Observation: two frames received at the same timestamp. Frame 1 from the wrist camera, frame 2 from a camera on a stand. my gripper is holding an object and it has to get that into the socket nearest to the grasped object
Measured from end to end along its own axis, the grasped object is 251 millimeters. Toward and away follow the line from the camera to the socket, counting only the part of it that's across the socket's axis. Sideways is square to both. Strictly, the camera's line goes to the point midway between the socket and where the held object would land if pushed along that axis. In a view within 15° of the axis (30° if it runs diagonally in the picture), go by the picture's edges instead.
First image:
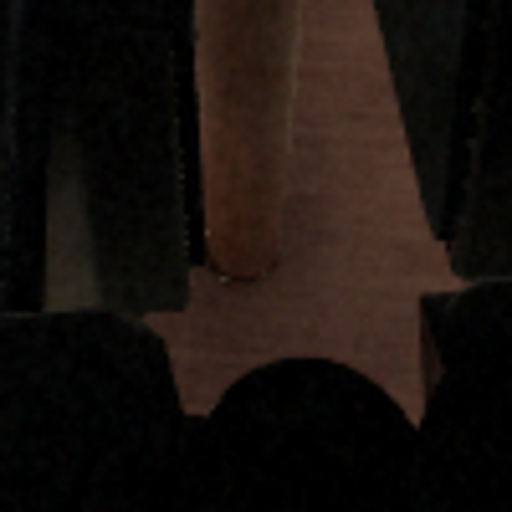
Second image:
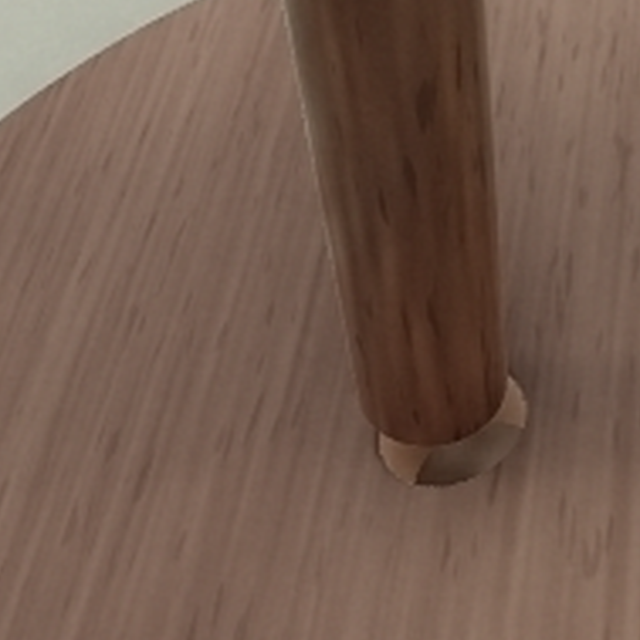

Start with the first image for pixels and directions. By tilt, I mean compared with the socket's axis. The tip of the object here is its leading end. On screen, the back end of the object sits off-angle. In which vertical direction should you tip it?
Down
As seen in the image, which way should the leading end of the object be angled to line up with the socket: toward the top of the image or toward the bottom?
top
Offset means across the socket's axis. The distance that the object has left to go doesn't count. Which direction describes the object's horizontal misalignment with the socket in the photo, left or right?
Right
